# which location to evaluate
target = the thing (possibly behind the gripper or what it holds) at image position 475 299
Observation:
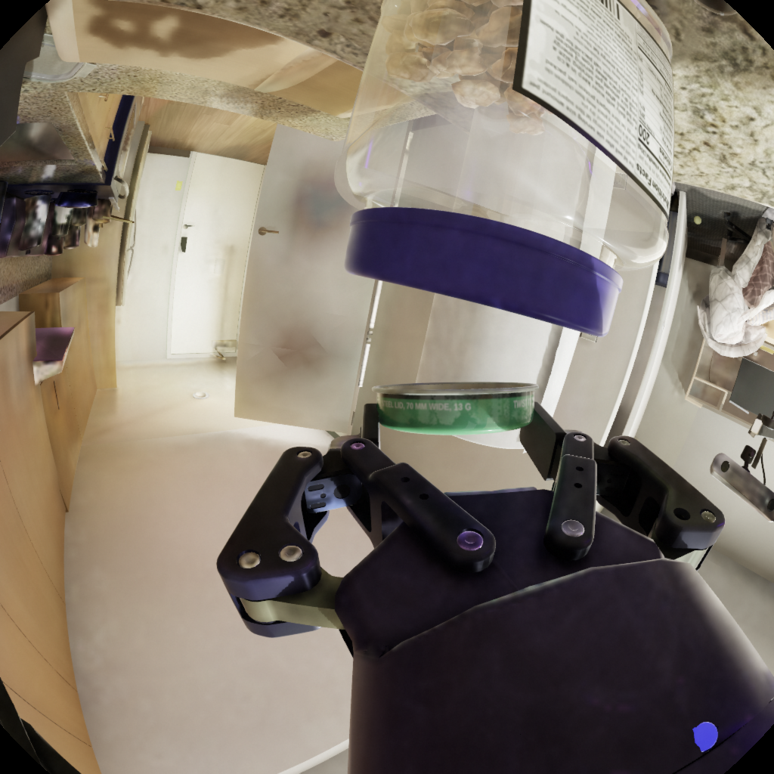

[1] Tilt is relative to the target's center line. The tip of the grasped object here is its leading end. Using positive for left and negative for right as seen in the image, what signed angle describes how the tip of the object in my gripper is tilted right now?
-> 15.8°

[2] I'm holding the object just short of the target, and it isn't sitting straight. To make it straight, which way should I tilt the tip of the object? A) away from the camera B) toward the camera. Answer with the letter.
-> B

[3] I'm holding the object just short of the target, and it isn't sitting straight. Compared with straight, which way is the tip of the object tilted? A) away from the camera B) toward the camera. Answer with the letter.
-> A

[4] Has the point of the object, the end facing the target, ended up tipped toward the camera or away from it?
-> Away from it
